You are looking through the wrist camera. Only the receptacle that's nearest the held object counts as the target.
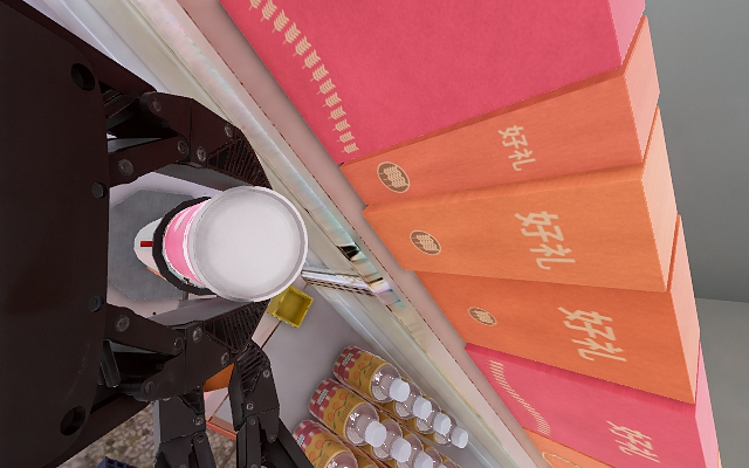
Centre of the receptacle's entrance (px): (212, 246)
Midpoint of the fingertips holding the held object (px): (254, 243)
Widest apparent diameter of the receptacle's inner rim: 91 px
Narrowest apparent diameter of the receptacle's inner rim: 82 px
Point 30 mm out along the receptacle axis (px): (222, 246)
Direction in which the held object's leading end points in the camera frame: [-0.63, 0.02, 0.77]

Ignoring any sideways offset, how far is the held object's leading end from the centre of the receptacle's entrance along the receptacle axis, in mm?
Can't tell exactly when looking along the axis: roughly 0 to 6 mm. A side view would help.
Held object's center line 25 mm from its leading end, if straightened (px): (217, 242)
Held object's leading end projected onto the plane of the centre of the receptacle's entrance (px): (208, 242)

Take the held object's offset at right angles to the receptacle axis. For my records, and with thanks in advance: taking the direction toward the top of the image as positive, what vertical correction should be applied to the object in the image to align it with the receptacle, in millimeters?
-2.6 mm

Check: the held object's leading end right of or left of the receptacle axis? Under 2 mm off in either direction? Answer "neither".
Left

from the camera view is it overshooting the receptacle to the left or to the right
to the left

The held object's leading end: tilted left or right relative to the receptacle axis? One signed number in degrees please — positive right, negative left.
1
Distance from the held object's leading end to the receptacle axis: 3.8 mm
